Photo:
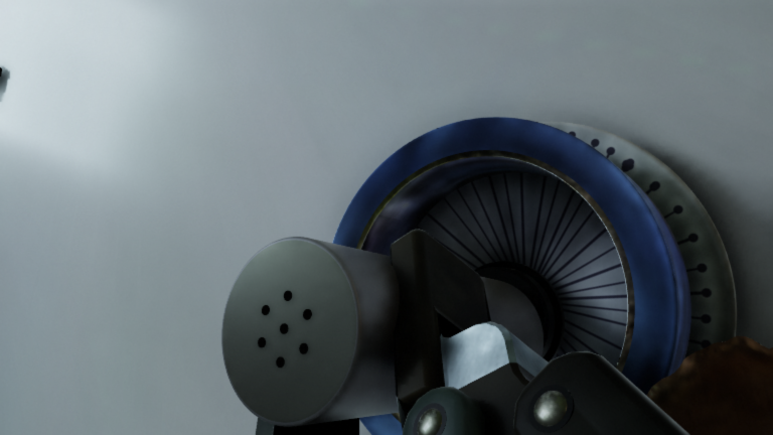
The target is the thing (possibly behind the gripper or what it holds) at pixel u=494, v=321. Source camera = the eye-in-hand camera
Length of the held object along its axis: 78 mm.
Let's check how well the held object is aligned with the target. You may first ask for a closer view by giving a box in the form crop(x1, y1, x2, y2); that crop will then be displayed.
crop(240, 25, 650, 435)
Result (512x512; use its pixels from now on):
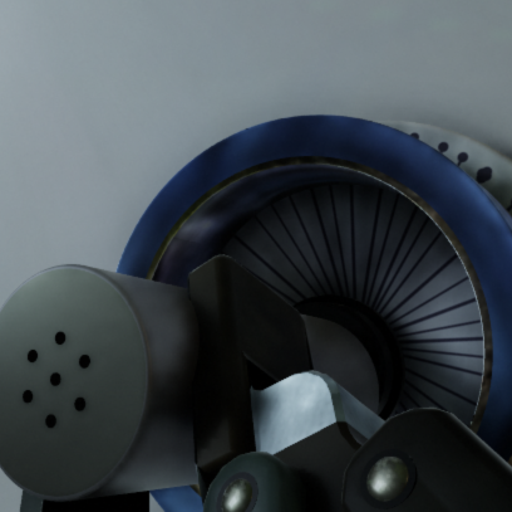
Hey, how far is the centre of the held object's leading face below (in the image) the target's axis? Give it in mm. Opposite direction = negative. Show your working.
Leading end at (308, 391), target at (317, 369)
Gap along the axis ≈ 3.9 mm
Pushed straight on, it lands at (315, 390)
Its miss has a component of 20.4 px down in the image
Scale that way ≈ 4.69 px/mm
Offset = 20.4 / 4.69 = 4.3 mm
Final answer: 4.3
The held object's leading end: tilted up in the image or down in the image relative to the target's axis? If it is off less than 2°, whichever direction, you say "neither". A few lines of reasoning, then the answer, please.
Leading end at (308, 391)
50 mm back along its center line: (175, 385)
If it were straight, that would be at (187, 404)
The difference has a component of 20.5 px up in the image
At about 6.32 px/mm, that's 20.5 / 6.32 = 3.2 mm
Its back end leans asin(3.2 / 50) = 4° that way, so its leading end points down in the image
Final answer: Down
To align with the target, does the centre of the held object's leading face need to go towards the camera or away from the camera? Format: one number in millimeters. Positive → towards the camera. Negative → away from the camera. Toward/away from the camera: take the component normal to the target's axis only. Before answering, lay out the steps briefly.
Leading end at (308, 391), target at (317, 369)
Gap along the axis ≈ 3.9 mm
Pushed straight on, it lands at (315, 390)
Its miss has a component of 4.8 px away from the camera
Scale that way ≈ 4.31 px/mm
Offset = 4.8 / 4.31 = 1.1 mm
Final answer: 1.1
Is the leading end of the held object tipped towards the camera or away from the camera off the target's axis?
Towards
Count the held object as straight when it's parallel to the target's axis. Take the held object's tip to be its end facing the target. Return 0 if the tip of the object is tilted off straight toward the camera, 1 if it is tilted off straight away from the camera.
0
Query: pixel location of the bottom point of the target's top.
(325, 440)
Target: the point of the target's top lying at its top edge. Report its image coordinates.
(310, 301)
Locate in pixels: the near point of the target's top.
(384, 363)
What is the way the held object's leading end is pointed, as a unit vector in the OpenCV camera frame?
[0.56, 0.17, 0.81]
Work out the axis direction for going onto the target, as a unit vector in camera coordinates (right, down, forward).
[0.52, 0.12, 0.85]
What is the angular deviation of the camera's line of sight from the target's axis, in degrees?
22°
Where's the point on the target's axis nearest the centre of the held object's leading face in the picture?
(310, 370)
